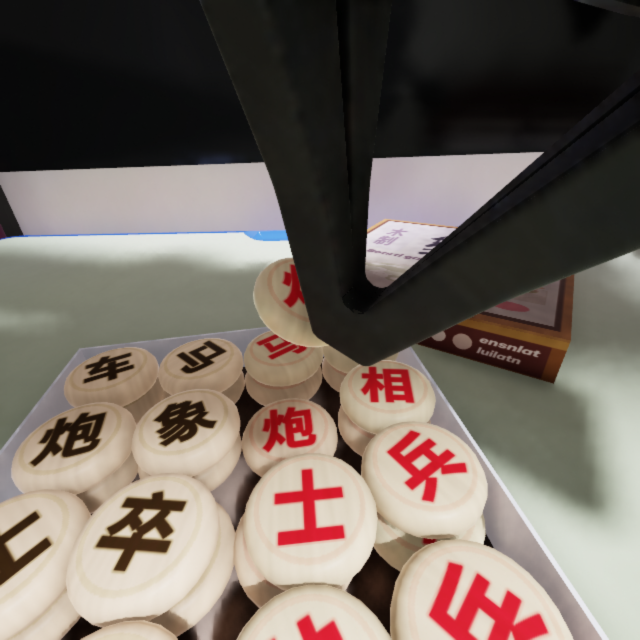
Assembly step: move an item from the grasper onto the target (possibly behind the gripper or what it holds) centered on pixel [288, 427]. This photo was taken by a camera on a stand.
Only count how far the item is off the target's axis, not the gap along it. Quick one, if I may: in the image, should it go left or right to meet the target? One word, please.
left
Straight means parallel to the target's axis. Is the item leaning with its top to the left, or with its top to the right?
Top to the right
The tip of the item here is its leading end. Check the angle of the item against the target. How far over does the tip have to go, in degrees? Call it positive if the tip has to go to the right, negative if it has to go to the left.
+19°
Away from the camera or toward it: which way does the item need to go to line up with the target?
toward
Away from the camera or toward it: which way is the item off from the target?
away
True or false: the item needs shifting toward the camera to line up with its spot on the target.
True
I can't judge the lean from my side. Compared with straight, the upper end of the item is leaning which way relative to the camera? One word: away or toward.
toward
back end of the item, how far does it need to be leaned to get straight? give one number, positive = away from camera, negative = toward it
+20°
